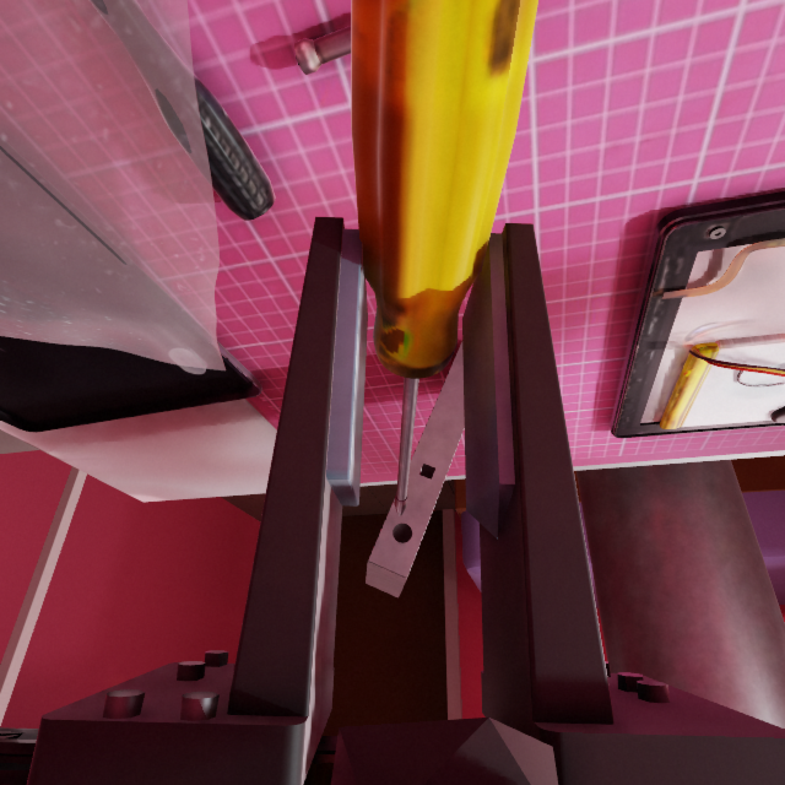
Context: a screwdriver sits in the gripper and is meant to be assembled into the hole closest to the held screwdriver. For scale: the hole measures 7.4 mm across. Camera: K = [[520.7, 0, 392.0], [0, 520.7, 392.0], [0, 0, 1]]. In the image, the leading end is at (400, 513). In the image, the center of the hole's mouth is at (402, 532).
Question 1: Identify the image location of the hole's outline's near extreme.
(399, 542)

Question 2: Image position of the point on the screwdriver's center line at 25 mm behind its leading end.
(402, 485)

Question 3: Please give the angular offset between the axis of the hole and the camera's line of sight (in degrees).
16.2

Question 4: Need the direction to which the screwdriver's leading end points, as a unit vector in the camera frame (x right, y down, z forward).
[-0.01, 0.54, 0.84]

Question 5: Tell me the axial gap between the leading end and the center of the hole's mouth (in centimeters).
1.57

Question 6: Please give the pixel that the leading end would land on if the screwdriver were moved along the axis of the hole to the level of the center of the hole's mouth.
(396, 526)

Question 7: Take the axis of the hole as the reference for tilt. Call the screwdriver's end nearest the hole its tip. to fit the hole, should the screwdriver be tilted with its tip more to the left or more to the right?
left

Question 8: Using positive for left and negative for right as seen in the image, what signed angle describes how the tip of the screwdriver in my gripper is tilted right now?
-3.4°

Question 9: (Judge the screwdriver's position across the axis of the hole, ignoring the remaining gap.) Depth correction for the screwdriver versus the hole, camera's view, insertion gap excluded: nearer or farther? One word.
nearer

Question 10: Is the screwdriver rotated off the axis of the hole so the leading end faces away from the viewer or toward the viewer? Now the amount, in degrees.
1.1° toward
